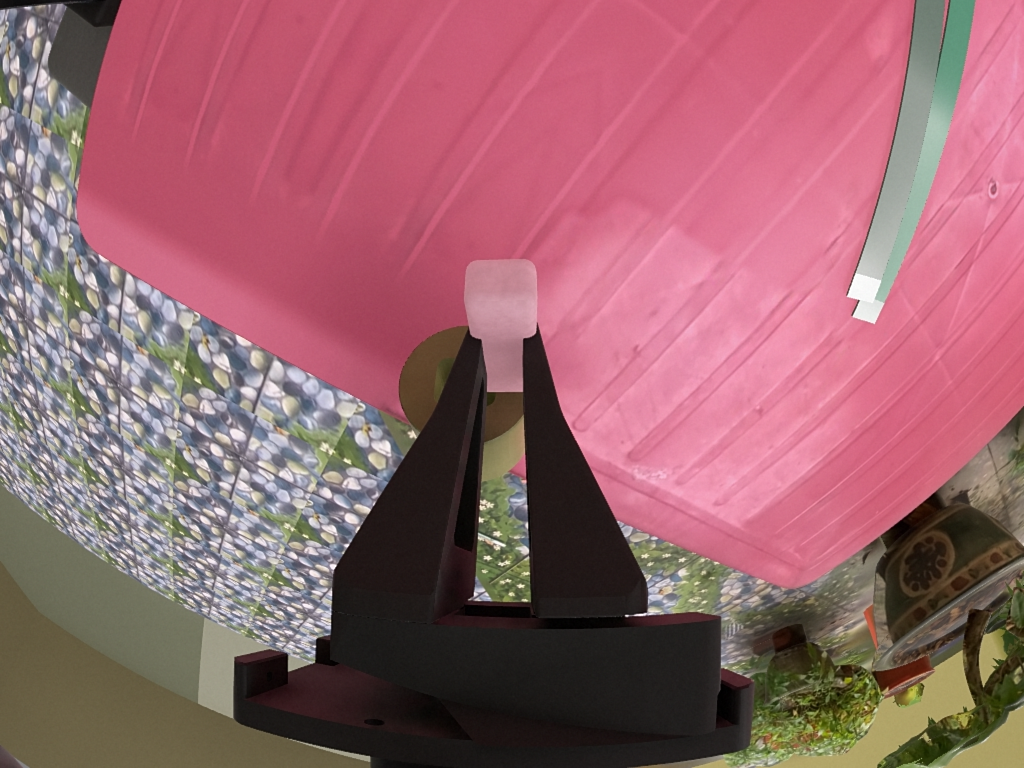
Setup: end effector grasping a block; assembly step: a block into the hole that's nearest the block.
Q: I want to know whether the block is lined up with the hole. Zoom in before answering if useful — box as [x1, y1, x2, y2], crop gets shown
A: [390, 250, 630, 490]
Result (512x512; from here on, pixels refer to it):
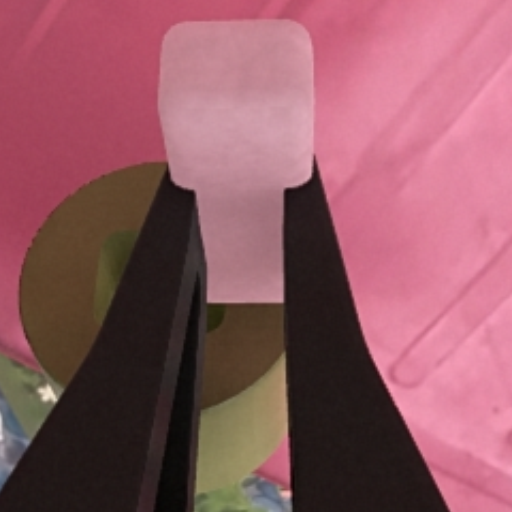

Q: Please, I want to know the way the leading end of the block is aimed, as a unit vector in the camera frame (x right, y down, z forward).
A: [0.03, 0.43, 0.90]

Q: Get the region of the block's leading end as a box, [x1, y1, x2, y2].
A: [196, 228, 304, 307]

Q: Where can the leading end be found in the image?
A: [250, 266]

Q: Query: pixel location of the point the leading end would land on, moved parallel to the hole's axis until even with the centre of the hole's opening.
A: [251, 310]

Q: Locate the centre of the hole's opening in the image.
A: [161, 280]

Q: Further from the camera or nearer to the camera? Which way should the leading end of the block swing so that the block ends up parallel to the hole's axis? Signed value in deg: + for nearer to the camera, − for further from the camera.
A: 1.3

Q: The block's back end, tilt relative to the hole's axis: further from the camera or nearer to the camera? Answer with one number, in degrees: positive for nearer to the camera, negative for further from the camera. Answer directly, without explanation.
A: 1.3

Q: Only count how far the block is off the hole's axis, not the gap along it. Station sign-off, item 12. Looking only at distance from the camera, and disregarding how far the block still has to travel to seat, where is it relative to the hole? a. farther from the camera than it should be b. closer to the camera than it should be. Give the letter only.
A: b

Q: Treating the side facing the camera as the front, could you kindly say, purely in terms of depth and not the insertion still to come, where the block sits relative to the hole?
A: In front of it

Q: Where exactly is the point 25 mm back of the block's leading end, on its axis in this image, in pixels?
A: [243, 179]

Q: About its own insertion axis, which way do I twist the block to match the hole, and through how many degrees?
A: Clockwise, through 2.4 degrees.

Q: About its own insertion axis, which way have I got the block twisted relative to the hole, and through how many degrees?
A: Counterclockwise, through 2.4 degrees.

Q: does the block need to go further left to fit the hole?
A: yes

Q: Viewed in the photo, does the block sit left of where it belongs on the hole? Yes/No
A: No

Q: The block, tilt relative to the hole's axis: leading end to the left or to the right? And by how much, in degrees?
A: 1.5° right

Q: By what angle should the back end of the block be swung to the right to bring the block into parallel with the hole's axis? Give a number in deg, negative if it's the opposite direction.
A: 1.5

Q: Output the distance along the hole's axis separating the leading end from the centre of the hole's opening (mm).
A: 14.8
